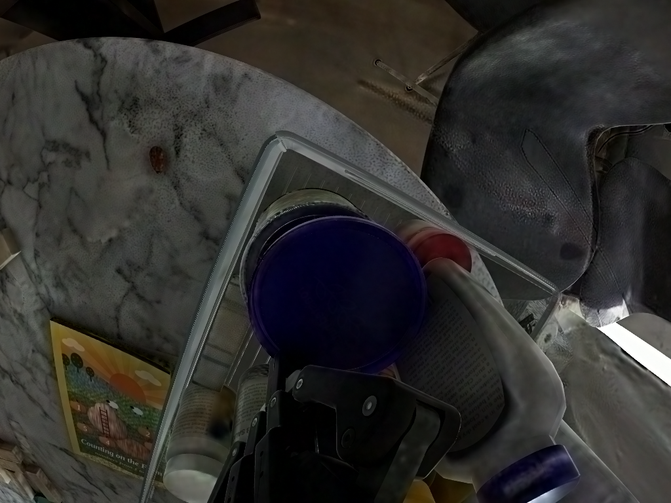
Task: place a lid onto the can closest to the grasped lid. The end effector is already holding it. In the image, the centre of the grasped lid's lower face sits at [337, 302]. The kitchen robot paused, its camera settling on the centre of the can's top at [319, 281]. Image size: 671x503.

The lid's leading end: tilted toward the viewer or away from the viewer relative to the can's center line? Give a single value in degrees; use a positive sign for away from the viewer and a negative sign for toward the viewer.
3
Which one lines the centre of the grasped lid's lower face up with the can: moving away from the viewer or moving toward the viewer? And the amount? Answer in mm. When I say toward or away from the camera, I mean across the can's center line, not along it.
Toward, 6.1 mm
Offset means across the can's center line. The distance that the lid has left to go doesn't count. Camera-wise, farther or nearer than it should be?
Farther
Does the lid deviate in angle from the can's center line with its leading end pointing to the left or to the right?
Right
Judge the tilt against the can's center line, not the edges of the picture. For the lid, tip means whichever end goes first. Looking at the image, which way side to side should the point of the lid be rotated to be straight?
Left
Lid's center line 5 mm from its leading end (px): [338, 306]
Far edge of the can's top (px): [339, 345]
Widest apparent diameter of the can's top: 159 px
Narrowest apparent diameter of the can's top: 146 px
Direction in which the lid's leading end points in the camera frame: [-0.07, -0.26, 0.96]
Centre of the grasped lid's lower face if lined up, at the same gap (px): [323, 294]
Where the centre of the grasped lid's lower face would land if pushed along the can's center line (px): [332, 288]
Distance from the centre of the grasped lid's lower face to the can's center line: 8.4 mm
